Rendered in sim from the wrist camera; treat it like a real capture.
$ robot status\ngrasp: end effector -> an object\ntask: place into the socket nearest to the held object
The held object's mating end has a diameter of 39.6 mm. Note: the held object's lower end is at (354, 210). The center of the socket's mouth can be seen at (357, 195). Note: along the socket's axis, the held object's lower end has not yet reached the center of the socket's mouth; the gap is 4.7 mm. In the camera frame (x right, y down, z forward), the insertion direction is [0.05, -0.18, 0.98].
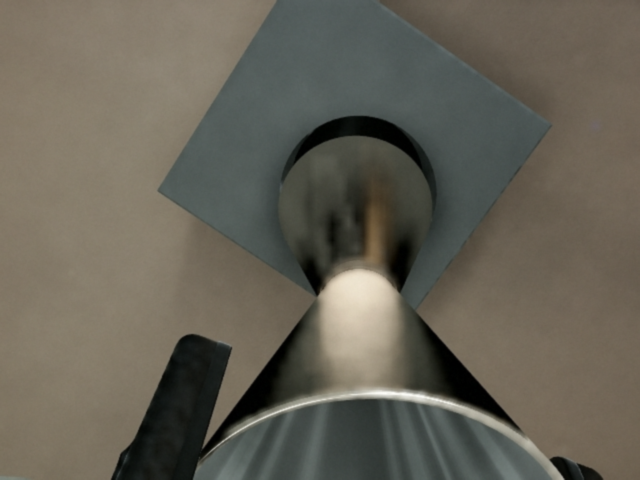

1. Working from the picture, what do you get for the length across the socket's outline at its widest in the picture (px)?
157
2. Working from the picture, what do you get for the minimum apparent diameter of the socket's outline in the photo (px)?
155
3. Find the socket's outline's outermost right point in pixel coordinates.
(436, 195)
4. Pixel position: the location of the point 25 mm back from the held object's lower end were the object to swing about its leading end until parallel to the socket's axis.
(355, 226)
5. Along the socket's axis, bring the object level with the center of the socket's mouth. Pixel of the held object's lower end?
(354, 207)
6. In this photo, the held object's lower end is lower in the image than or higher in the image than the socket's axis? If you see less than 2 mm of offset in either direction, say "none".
lower
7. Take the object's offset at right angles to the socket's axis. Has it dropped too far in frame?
Yes
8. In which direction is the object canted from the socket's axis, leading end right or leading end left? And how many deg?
0.8 degrees left
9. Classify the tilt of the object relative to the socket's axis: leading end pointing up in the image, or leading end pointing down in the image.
up
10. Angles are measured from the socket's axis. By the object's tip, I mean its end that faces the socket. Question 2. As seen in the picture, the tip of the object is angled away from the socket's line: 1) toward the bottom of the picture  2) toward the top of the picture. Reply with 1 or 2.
2
